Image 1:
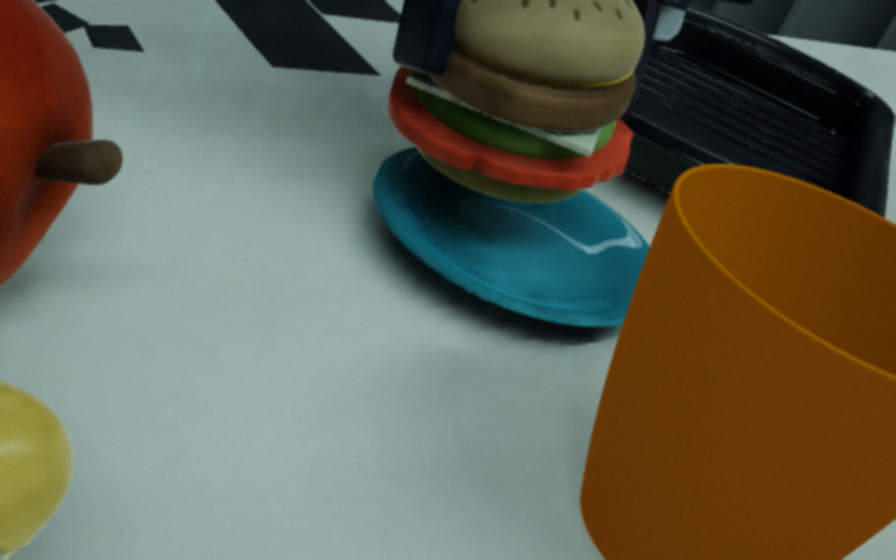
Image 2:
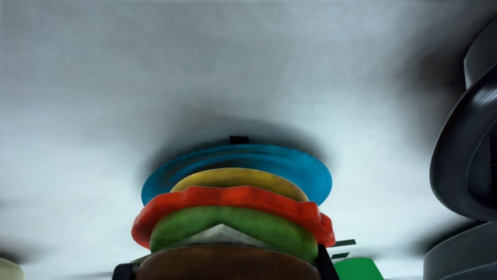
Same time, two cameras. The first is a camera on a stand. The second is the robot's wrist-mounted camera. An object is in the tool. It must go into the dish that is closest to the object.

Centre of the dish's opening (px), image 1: x=522, y=225
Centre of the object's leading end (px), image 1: x=499, y=157
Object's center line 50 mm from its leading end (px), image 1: x=541, y=12
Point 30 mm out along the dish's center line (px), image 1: x=558, y=143
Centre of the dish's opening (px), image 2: x=239, y=200
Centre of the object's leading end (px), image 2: x=238, y=201
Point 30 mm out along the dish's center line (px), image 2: x=242, y=259
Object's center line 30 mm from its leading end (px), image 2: x=234, y=273
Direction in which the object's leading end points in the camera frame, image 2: [0.03, -0.79, 0.61]
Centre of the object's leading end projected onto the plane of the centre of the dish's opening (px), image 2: x=237, y=179
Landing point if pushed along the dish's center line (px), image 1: x=487, y=185
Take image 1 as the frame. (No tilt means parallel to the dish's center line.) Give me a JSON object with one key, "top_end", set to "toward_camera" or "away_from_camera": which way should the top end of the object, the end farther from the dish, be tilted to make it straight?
{"top_end": "away_from_camera"}
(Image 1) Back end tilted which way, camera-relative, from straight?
Toward the camera.
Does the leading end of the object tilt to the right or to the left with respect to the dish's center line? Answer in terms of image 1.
Right
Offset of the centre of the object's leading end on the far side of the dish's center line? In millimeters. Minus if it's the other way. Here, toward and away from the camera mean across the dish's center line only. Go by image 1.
+17.3
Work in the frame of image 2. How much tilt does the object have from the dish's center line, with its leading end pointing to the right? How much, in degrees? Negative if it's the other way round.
+6
